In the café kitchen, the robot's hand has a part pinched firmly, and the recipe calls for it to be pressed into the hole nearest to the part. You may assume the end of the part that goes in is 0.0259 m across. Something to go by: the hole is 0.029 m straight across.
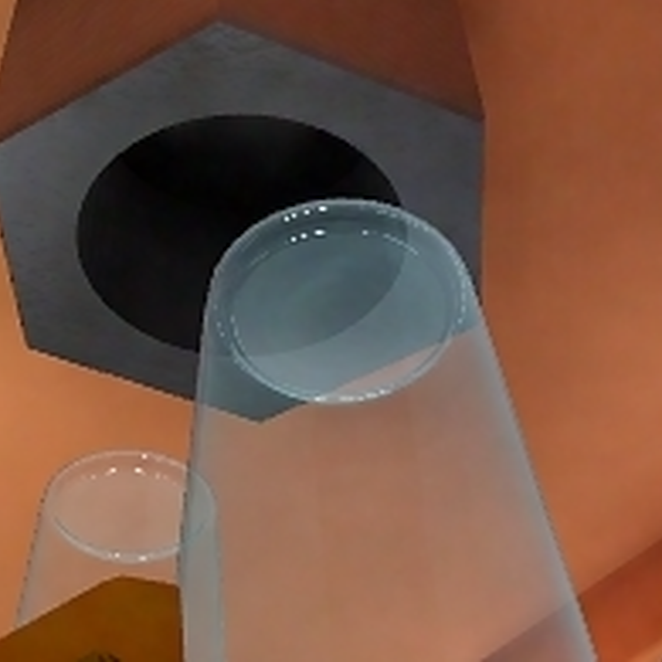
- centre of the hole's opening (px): (241,243)
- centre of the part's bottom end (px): (338,304)
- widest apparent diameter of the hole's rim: 331 px
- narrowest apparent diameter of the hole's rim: 241 px
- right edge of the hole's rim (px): (407,237)
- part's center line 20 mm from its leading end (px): (358,489)
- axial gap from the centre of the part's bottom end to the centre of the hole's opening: 2 mm
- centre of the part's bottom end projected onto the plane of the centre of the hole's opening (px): (337,285)

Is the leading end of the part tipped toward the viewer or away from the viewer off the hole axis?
away

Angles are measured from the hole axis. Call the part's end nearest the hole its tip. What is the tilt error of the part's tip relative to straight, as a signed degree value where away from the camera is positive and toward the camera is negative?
+5°

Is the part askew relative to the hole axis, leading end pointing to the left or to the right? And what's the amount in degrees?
1° left

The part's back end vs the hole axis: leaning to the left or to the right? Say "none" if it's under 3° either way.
none

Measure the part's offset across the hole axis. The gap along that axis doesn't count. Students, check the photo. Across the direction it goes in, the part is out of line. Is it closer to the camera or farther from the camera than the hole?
Farther

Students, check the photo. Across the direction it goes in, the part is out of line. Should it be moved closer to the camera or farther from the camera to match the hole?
Closer
